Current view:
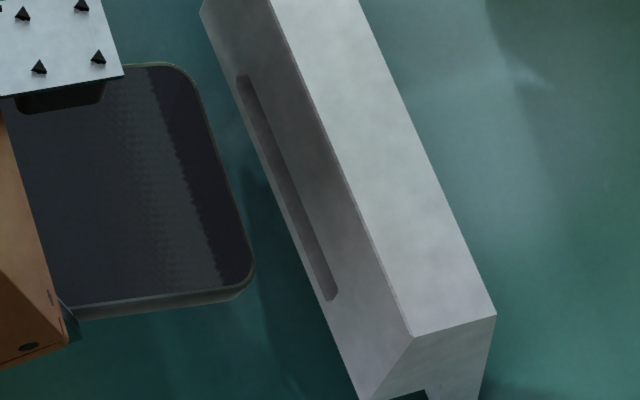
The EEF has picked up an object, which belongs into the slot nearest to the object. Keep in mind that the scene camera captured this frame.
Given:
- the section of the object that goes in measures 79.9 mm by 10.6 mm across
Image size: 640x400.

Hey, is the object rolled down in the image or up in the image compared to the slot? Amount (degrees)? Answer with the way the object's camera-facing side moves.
2 degrees down
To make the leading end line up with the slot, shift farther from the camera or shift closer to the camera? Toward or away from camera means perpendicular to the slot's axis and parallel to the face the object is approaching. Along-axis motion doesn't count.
Closer
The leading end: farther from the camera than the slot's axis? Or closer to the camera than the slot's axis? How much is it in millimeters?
7.2 mm farther
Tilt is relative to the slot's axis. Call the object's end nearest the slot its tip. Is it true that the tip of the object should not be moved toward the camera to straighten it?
No
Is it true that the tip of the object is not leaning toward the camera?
Yes
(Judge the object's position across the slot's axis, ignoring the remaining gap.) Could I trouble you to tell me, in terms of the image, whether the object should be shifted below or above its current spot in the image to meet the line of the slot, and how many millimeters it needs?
Below, 6.6 mm
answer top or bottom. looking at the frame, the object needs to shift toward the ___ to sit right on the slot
bottom
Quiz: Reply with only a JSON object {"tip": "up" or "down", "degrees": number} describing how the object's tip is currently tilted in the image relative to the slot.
{"tip": "down", "degrees": 7}
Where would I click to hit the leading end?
(220, 177)
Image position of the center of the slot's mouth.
(285, 183)
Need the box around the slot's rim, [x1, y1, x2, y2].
[234, 62, 339, 307]
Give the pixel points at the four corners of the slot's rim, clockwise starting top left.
(243, 62), (339, 290), (328, 307), (234, 81)
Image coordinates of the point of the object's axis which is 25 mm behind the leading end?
(149, 185)
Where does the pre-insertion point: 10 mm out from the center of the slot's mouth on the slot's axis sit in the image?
(256, 190)
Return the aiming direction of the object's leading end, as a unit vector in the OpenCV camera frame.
[0.85, -0.10, 0.52]
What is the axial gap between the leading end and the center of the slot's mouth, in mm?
17.5
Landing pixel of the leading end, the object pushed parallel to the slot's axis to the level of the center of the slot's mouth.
(271, 165)
